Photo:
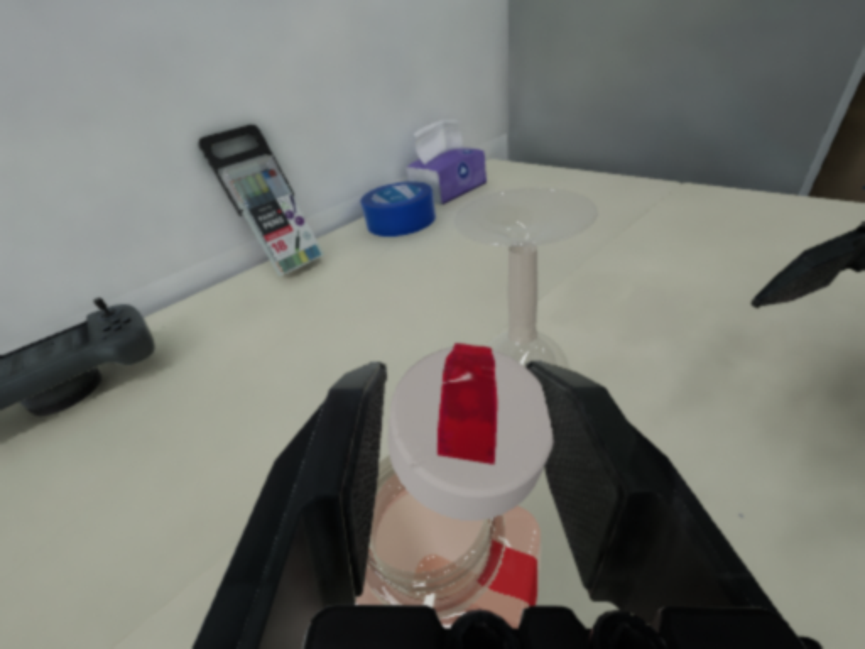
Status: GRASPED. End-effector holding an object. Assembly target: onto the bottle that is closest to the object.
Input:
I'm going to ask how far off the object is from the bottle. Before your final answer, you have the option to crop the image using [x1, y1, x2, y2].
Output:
[310, 289, 670, 649]
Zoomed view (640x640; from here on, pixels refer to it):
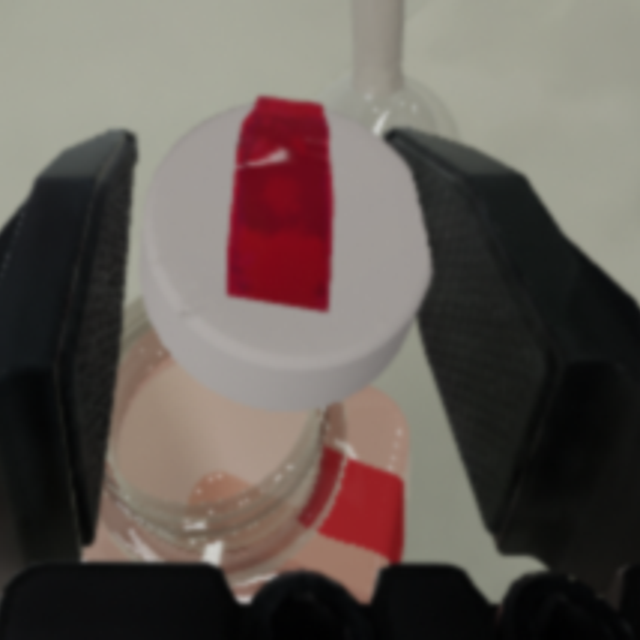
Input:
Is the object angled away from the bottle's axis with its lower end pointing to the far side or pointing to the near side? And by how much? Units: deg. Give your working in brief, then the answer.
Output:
Lower end at [278, 261]
10 mm back along its center line: [285, 229]
If it were straight, that would be at [272, 216]
The difference has a component of 14.0 px to the near side
At about 5.94 px/mm, that's 14.0 / 5.94 = 2.4 mm
Its back end leans asin(2.4 / 10) = 14° that way, so its lower end points to the far side
So: 14° to the far side
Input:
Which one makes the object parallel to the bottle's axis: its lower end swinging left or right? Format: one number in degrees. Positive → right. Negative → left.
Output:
7
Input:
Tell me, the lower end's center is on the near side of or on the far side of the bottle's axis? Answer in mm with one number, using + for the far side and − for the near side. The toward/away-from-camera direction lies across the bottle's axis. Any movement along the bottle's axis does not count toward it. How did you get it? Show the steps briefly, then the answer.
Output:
Lower end at [278, 261], bottle at [199, 377]
Gap along the axis ≈ 10.2 mm
Pushed straight on, it lands at [284, 301]
Its miss has a component of 54.2 px to the far side
Scale that way ≈ 6.2 px/mm
Offset = 54.2 / 6.2 = 8.7 mm
So: 8.7
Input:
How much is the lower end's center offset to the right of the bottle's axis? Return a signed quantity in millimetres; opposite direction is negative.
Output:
14.6
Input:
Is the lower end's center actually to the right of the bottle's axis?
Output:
Yes
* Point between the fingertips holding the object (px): [276, 139]
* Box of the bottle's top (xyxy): [79, 272, 323, 515]
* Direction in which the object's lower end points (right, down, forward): [-0.03, 0.64, 0.76]
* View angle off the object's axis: 25°
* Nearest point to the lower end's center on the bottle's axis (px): [188, 338]
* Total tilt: 16°
